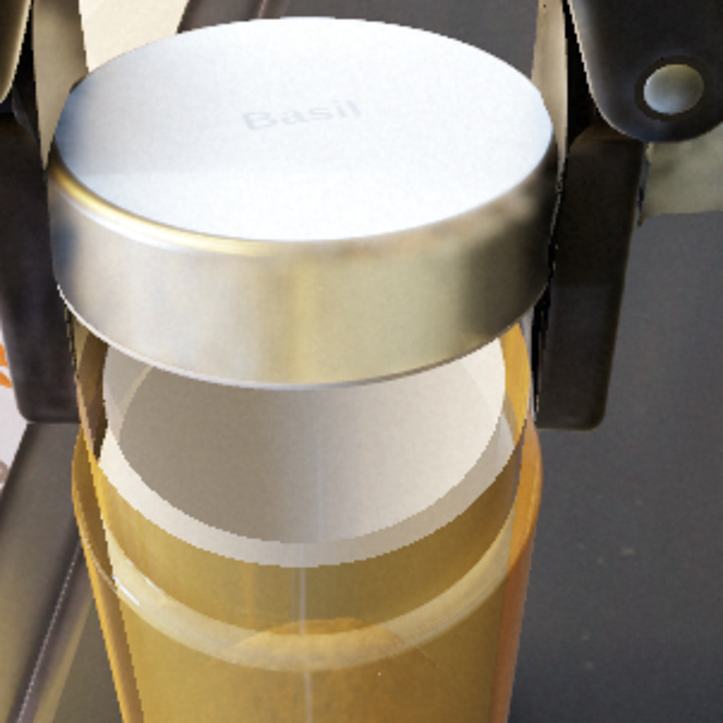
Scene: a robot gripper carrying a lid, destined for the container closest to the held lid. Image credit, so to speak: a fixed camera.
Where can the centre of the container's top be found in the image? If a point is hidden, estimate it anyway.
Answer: (307,445)
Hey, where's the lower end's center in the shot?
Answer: (304,249)
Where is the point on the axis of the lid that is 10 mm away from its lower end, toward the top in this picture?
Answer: (302,149)
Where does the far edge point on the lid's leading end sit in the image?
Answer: (298,136)
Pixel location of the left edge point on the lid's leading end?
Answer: (54,255)
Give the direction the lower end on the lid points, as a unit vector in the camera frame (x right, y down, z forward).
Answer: [0.00, 0.84, 0.55]
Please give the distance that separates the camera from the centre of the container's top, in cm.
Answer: 16.3 cm
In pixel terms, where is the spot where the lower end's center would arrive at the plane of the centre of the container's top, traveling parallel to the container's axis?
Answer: (307,346)
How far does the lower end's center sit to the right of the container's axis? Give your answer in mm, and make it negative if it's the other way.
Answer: 0
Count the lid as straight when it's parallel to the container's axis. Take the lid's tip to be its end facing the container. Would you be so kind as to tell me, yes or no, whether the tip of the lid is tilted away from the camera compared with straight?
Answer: No
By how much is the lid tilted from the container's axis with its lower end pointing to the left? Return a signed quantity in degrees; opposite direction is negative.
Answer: 1
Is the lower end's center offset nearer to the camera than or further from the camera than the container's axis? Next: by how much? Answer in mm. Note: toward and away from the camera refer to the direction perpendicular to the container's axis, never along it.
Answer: 11 mm further
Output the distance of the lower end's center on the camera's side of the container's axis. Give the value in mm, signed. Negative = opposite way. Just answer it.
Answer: -11
